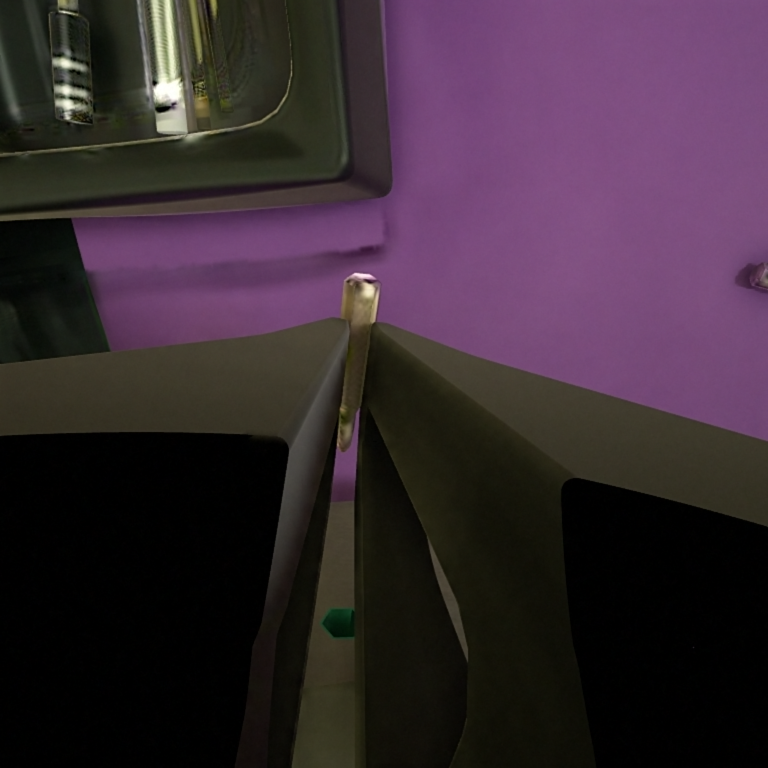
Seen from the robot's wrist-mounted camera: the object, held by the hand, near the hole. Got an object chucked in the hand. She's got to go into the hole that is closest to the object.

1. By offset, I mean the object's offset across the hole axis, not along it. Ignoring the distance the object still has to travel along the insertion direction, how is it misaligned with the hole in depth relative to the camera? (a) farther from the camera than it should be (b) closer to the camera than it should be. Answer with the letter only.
b
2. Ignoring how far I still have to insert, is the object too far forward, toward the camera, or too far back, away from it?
It's too far forward.
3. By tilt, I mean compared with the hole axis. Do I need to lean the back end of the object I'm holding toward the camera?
No.
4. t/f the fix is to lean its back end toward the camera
false
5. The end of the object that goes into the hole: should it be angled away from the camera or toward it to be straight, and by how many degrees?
Toward the camera, 13°
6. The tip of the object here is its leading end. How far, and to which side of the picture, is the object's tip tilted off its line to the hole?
2° to the left
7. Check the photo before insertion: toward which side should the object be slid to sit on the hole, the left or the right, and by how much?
The right, 3 mm
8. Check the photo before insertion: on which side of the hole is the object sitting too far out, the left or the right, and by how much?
The left, 3 mm
